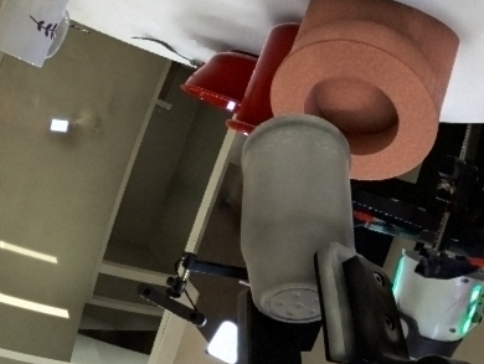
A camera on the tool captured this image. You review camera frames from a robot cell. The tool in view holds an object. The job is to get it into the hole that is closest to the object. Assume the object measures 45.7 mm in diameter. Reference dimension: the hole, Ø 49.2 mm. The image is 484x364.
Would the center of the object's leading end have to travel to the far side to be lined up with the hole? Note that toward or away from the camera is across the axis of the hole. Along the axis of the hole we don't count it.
yes
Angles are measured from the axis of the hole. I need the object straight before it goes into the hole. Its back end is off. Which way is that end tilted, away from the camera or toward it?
Toward the camera.
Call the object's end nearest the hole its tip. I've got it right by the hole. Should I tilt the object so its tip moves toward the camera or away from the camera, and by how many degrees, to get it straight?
Tip toward the camera, 12.1°
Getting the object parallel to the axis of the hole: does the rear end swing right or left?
left
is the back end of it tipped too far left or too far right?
right
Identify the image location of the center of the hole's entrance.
[350, 117]
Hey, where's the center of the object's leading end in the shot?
[296, 157]
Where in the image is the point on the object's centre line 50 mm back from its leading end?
[297, 249]
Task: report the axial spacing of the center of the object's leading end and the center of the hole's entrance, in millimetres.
42.5 mm
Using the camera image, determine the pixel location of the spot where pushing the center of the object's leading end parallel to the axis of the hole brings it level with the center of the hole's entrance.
[327, 100]
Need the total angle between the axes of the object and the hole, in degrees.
21.9°
